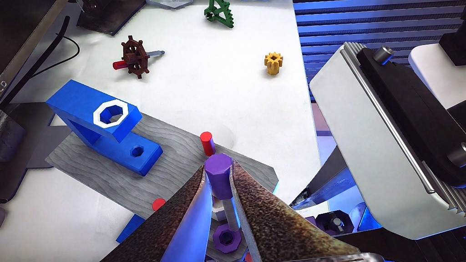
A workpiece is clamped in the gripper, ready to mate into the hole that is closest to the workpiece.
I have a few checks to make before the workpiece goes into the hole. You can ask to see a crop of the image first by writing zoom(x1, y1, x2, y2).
zoom(190, 162, 290, 262)
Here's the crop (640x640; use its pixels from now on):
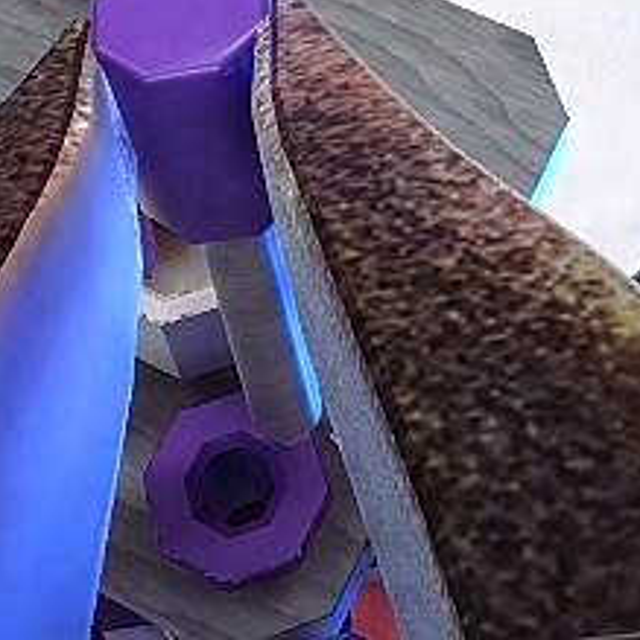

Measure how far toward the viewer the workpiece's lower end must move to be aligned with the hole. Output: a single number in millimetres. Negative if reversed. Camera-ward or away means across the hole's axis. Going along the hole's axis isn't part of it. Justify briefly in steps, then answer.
Bottom at (291,426), hole at (235,483)
Gap along the axis ≈ 6.9 mm
Pushed straight in, it lands at (295,445)
Its miss has a component of 16.3 px away from the viewer
Scale that way ≈ 9.97 px/mm
Offset = 16.3 / 9.97 = 1.6 mm
Answer: +1.6

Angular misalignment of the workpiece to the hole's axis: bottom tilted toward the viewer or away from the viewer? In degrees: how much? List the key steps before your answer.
If it were straight, the workpiece would be seen about 16° from end-on
It's seen about 30° from end-on
Its upper end leans 30 - 16 = 14° away from the viewer, so its bottom points toward the viewer
Answer: 14° toward

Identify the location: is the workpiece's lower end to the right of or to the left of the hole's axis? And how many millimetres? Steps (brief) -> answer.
Bottom at (291,426), hole at (235,483)
Gap along the axis ≈ 6.9 mm
Pushed straight in, it lands at (295,445)
Its miss has a component of 68.8 px to the right
Scale that way ≈ 9.86 px/mm
Offset = 68.8 / 9.86 = 7.0 mm
Answer: 7.0 mm right

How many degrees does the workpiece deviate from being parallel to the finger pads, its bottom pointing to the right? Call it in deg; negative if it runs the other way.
0

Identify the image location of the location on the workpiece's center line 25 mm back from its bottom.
(253,285)

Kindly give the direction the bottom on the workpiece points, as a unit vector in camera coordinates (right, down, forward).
[0.14, 0.74, 0.66]

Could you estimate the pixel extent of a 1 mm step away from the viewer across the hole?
10.0
